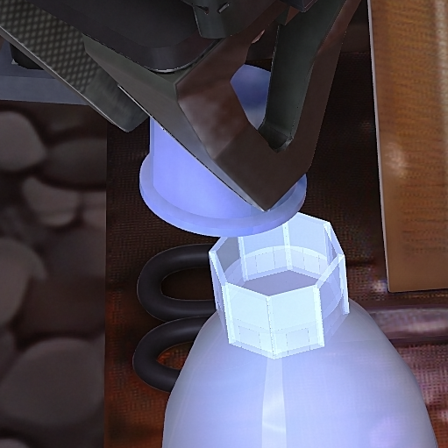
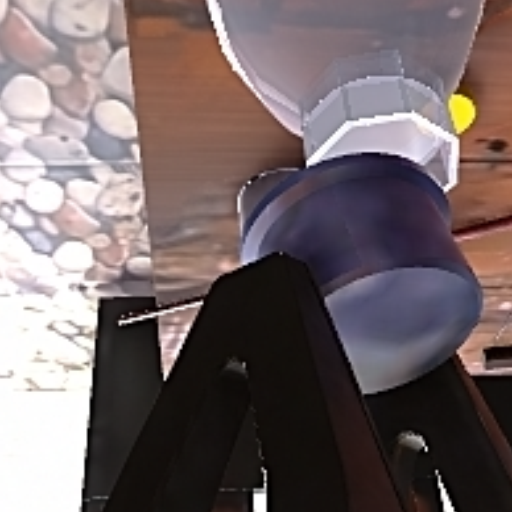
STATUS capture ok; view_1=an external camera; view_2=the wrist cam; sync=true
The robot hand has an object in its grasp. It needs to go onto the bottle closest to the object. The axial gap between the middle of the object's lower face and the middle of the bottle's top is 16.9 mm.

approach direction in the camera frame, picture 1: [0.07, 0.76, 0.65]

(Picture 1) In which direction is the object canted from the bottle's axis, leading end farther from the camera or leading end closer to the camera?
closer

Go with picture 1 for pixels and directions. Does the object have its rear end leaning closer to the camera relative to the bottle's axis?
no
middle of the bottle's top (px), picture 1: (276, 253)
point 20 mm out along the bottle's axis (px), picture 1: (268, 179)
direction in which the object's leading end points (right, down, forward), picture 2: [-0.25, -0.74, 0.62]
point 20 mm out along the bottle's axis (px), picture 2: (402, 263)
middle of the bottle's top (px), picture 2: (383, 173)
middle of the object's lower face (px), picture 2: (344, 236)
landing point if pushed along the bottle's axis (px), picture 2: (333, 160)

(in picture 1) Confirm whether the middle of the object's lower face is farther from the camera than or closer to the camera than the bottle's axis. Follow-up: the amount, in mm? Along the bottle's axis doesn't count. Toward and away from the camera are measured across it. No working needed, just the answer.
farther, 3.2 mm

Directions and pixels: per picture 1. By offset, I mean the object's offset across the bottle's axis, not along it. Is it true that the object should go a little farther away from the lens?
No
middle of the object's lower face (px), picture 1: (222, 185)
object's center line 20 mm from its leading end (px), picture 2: (383, 336)

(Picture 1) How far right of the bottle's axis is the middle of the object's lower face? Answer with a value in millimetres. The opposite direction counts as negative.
-9.0

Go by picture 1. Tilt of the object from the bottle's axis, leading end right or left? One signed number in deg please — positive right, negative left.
-9

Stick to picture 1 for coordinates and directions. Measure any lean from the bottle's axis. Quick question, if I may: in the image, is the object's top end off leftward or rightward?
It is off 9° rightward.
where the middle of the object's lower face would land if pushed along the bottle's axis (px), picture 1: (230, 248)
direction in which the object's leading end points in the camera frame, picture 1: [-0.07, 0.81, 0.59]

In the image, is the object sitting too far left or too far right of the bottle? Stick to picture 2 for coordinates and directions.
Left

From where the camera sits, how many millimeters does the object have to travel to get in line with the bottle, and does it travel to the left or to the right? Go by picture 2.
8.0 mm, to the right
